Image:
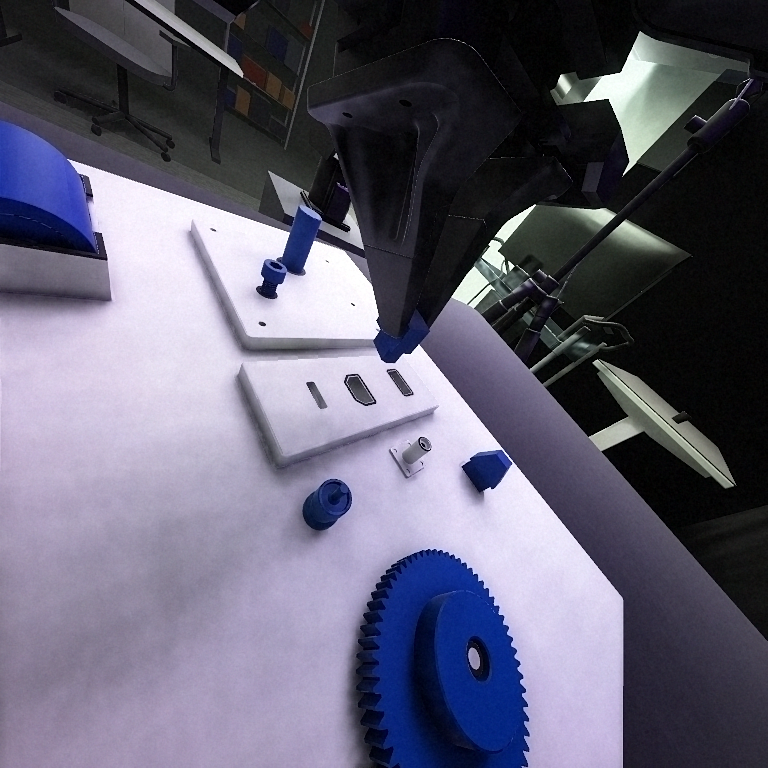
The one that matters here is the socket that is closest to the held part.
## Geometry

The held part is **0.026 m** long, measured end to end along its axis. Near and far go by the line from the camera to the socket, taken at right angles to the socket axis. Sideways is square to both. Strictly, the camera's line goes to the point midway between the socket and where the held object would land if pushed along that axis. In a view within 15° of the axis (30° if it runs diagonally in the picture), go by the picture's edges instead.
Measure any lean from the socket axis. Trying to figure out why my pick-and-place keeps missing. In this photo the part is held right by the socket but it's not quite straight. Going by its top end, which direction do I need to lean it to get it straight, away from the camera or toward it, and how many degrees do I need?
Away from the camera, 7°

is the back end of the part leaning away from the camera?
no

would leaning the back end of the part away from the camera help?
yes

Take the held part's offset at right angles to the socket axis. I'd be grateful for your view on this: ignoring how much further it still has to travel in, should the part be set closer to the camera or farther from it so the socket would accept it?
closer
